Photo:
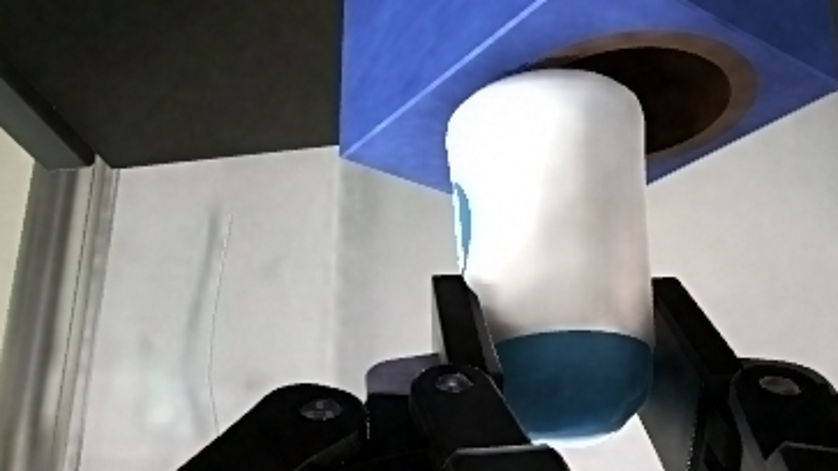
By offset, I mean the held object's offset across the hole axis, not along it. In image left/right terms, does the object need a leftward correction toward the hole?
No
